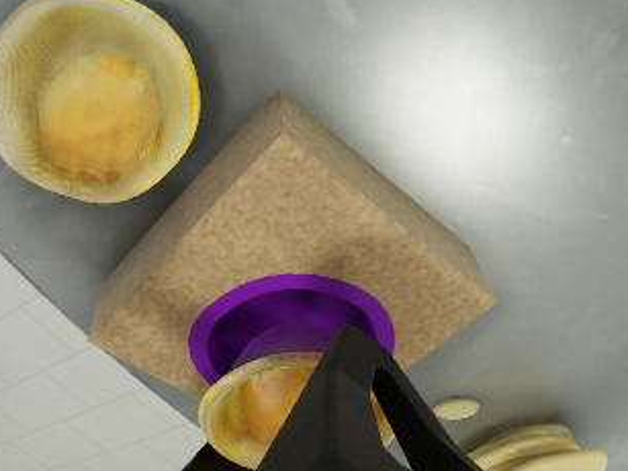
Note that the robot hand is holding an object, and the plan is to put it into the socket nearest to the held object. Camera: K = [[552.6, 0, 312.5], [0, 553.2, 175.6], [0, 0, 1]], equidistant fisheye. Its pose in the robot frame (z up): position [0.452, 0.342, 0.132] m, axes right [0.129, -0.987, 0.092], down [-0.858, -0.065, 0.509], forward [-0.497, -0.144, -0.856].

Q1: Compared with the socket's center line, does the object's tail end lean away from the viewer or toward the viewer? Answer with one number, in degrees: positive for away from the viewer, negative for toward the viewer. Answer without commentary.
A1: -5
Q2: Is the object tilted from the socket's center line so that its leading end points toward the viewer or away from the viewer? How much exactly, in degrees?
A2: away, 5°
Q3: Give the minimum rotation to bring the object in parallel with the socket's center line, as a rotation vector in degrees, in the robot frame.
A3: [1, -5, 0]
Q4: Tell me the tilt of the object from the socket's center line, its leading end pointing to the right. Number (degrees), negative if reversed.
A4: 0
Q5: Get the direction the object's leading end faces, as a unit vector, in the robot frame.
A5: [-0.09, -0.02, -1.00]
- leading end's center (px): x=296, y=361
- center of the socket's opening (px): x=293, y=351
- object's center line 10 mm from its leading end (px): x=298, y=387
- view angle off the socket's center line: 49°
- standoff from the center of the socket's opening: 3 mm
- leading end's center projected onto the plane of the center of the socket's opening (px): x=295, y=354
